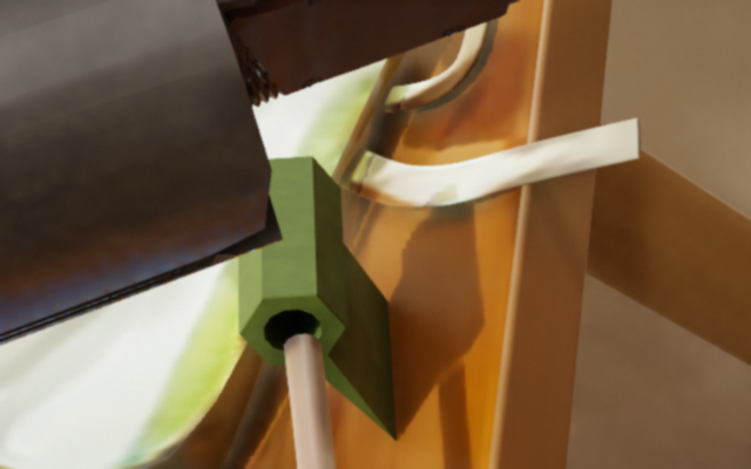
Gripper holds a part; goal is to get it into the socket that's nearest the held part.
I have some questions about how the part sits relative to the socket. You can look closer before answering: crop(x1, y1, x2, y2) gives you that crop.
crop(250, 260, 420, 430)
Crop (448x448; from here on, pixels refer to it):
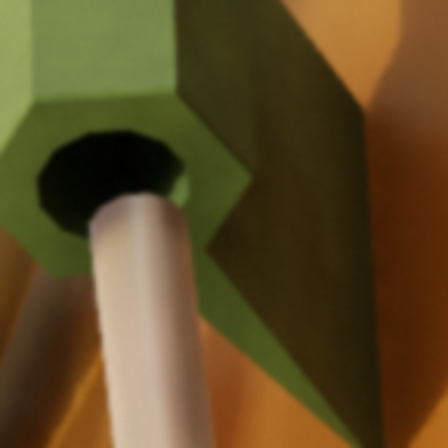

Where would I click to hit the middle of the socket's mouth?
(113, 186)

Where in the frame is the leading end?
(138, 224)

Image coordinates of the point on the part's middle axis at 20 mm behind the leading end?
(155, 387)

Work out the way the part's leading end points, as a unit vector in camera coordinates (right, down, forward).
[-0.10, -0.70, 0.71]

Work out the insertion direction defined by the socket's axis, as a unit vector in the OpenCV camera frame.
[-0.04, -0.66, 0.75]

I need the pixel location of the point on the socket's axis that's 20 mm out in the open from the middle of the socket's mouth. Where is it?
(116, 340)

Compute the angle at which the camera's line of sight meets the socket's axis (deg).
43 degrees

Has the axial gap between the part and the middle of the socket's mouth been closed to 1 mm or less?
No

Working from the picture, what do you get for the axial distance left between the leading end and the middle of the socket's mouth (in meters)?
0.0043 m

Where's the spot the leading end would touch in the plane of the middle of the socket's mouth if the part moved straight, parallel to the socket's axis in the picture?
(137, 191)

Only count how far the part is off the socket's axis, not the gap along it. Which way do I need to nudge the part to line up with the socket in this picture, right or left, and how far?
Left, 2.2 mm

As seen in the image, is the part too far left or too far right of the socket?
Too far right

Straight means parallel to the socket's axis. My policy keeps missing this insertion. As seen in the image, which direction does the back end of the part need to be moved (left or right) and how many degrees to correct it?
Left, 3 degrees

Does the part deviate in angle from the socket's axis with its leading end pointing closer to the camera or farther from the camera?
Closer

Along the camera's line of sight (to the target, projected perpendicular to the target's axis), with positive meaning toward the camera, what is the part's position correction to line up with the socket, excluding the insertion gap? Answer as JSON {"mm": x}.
{"mm": 0.7}

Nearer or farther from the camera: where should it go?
nearer
